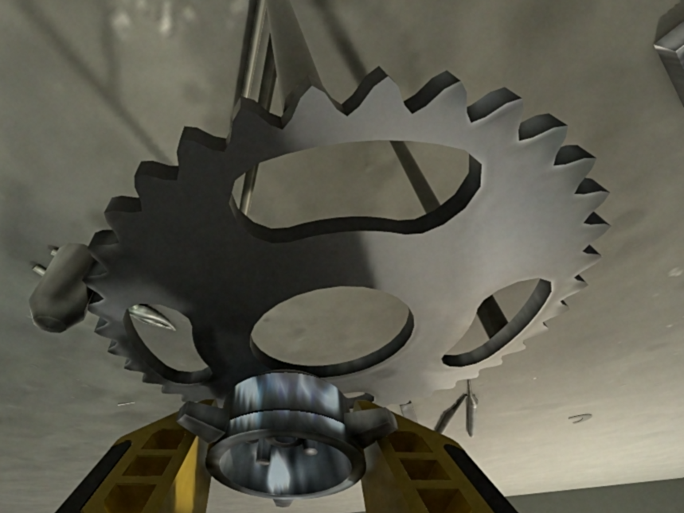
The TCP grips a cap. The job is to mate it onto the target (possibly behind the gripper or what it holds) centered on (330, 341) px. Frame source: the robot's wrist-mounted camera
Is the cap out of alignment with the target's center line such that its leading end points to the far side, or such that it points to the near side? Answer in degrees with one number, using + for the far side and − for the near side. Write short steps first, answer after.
If it were straight, the cap would be seen about 67° from end-on
It's seen about 56° from end-on
Its back end leans 67 - 56 = 11° to the near side, so its leading end points to the far side
=> 11

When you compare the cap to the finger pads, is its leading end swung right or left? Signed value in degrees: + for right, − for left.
1

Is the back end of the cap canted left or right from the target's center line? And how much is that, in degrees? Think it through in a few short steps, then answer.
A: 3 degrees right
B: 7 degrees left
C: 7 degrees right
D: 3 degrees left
Leading end at (285, 399)
20 mm back along its center line: (285, 445)
If it were straight, that would be at (289, 449)
The difference has a component of 2.9 px left
At about 2.61 px/mm, that's 2.9 / 2.61 = 1.1 mm
Its back end leans asin(1.1 / 20) = 3° that way, so its leading end points right
=> D

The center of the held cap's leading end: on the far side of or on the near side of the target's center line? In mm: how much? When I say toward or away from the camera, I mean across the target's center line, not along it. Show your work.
Leading end at (285, 399), target at (330, 341)
Gap along the axis ≈ 7.0 mm
Pushed straight on, it lands at (284, 384)
Its miss has a component of 37.8 px to the far side
Scale that way ≈ 1.2 px/mm
Offset = 37.8 / 1.2 = 31.5 mm
=> 31.5 mm to the far side

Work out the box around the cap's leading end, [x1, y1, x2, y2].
[235, 367, 337, 426]

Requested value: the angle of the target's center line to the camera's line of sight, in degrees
58

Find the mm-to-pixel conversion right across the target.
2.8
